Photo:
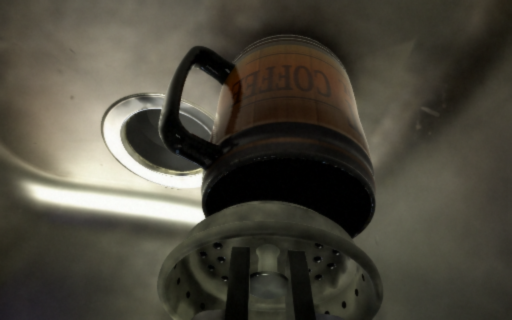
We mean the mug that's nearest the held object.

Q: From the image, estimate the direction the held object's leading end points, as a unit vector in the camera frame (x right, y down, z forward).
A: [0.05, -0.59, 0.81]
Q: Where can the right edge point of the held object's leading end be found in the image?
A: (342, 251)
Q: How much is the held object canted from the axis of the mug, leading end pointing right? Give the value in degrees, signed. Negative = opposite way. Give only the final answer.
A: -1
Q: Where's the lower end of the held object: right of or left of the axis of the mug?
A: Left
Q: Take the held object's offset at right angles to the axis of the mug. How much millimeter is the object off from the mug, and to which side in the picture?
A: 9 mm to the left
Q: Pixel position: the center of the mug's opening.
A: (287, 215)
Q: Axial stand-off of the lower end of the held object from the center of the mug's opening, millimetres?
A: 22 mm
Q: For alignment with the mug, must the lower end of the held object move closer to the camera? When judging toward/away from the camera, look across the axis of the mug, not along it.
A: No
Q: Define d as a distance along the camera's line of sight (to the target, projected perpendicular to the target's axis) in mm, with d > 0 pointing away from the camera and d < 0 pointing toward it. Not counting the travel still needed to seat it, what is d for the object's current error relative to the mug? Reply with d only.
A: -5
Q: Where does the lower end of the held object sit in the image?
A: (268, 251)
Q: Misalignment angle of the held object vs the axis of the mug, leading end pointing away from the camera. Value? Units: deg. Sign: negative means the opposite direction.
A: 10
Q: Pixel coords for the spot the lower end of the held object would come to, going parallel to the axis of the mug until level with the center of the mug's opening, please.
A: (269, 209)
